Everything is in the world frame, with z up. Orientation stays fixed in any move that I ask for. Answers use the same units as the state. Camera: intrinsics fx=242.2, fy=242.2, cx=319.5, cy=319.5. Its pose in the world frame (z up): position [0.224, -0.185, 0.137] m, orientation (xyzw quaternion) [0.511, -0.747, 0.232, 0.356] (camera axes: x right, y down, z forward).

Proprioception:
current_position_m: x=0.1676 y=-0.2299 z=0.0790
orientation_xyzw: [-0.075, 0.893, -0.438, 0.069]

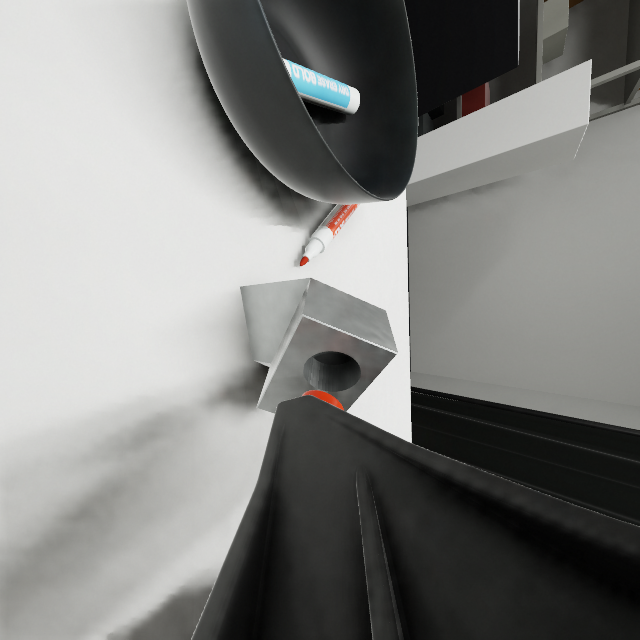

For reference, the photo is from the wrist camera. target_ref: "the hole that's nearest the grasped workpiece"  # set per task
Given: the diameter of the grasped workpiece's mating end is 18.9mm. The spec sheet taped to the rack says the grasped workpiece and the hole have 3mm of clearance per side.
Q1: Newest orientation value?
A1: [-0.075, 0.893, -0.438, 0.069]

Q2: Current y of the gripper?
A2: -0.2299
